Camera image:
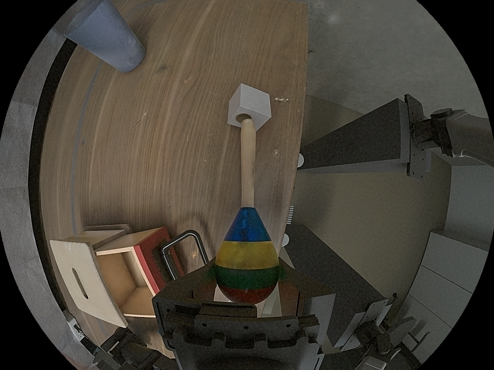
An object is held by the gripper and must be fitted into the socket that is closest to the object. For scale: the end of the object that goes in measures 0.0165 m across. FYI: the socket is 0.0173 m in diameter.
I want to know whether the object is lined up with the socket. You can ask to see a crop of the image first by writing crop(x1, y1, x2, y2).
crop(190, 80, 290, 180)
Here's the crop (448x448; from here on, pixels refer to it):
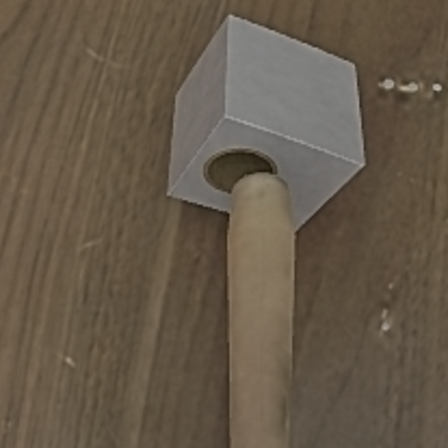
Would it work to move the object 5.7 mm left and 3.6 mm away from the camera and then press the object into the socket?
Yes. It's already straight, so go ahead.
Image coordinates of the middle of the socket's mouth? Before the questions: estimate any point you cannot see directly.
(240, 172)
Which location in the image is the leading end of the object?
(261, 185)
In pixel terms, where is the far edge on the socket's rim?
(240, 191)
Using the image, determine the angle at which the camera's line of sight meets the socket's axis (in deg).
51
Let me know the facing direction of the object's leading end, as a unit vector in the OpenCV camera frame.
[0.01, -0.96, 0.28]
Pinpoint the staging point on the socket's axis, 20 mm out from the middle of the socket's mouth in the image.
(239, 232)
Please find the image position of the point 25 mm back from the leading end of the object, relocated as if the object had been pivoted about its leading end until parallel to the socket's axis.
(261, 265)
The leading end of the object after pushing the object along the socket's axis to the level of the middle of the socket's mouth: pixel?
(261, 163)
